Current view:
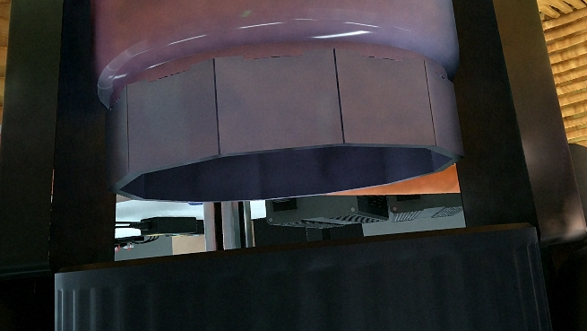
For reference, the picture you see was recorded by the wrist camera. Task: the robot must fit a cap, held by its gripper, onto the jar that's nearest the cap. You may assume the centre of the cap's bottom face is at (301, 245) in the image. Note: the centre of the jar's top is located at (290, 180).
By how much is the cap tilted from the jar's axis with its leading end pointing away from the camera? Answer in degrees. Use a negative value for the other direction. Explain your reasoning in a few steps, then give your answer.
If it were straight, the cap would be seen about 89° from end-on
It's seen about 89° from end-on
Its back end leans 89 - 89 = 0°
Answer: 0
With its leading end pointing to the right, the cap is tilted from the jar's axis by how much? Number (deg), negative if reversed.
1
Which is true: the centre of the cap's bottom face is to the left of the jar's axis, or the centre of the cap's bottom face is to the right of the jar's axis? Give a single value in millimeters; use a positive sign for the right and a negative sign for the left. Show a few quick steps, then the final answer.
Leading end at (301, 245), jar at (290, 180)
Gap along the axis ≈ 8.8 mm
Pushed straight on, it lands at (294, 171)
Its miss has a component of 5.3 px to the right
Scale that way ≈ 7.89 px/mm
Offset = 5.3 / 7.89 = 0.7 mm
Answer: 0.7
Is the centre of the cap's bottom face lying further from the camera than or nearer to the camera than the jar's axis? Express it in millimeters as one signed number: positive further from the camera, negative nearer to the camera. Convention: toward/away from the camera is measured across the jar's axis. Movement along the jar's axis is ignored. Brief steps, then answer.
Leading end at (301, 245), jar at (290, 180)
Gap along the axis ≈ 8.8 mm
Pushed straight on, it lands at (294, 171)
Its miss has a component of 9.1 px nearer to the camera
Scale that way ≈ 1.14 px/mm
Offset = 9.1 / 1.14 = 8.0 mm
Answer: -8.0
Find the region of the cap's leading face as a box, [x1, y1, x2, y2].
[54, 222, 534, 268]
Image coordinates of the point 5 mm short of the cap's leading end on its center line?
(305, 289)
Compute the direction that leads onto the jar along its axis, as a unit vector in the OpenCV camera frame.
[-0.10, -0.97, 0.21]
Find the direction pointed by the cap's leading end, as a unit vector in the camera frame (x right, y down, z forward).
[-0.09, -0.98, 0.19]
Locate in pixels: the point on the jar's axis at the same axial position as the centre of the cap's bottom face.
(296, 247)
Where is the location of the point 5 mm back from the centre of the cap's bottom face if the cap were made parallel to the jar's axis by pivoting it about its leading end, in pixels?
(305, 289)
